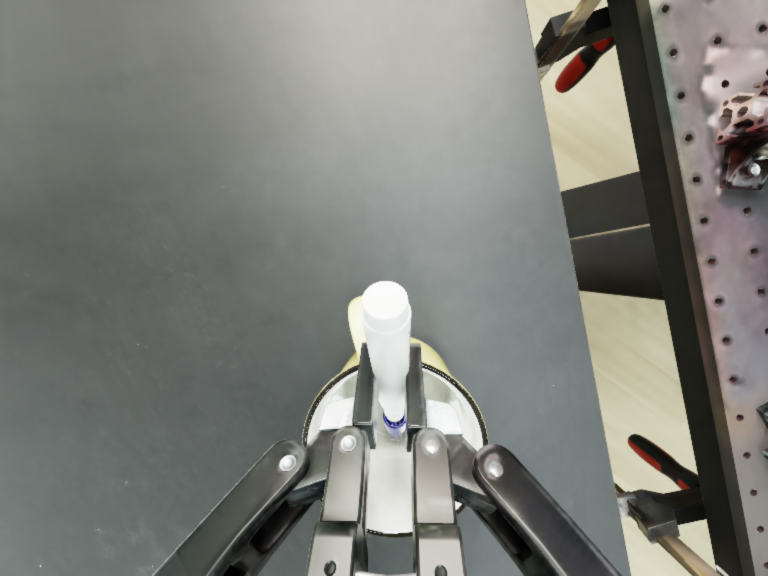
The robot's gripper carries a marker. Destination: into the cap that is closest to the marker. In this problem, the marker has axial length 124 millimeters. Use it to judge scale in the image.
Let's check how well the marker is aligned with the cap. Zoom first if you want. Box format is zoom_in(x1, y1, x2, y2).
zoom_in(360, 380, 460, 480)
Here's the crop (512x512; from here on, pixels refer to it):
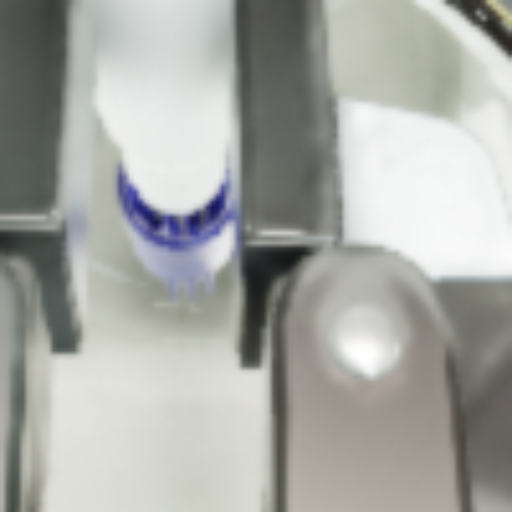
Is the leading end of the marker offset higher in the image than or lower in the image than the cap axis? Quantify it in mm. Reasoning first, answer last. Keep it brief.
Leading end at x=176, y=160, cap at x=178, y=182
Gap along the axis ≈ 19.0 mm
Pushed straight in, it lands at x=180, y=198
Its miss has a component of 16.0 px down in the image
Scale that way ≈ 8.27 px/mm
Offset = 16.0 / 8.27 = 1.9 mm
=> 1.9 mm lower
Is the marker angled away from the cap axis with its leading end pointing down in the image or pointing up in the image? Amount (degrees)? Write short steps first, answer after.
Leading end at x=176, y=160
50 mm back along its center line: x=164, y=25
If it were straight, that would be at x=162, y=18
The difference has a component of 7.5 px down in the image
At about 10.87 px/mm, that's 7.5 / 10.87 = 0.7 mm
Its back end leans asin(0.7 / 50) = 1° that way, so its leading end points up in the image
=> 1° up
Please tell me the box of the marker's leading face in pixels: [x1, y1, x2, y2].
[126, 108, 226, 213]
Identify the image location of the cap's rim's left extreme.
x=127, y=183
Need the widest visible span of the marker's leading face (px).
106
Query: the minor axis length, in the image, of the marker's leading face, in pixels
100
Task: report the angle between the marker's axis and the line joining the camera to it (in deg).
13
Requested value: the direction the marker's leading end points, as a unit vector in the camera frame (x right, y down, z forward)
[0.05, 0.58, 0.81]
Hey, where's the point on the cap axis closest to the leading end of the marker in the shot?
x=174, y=142
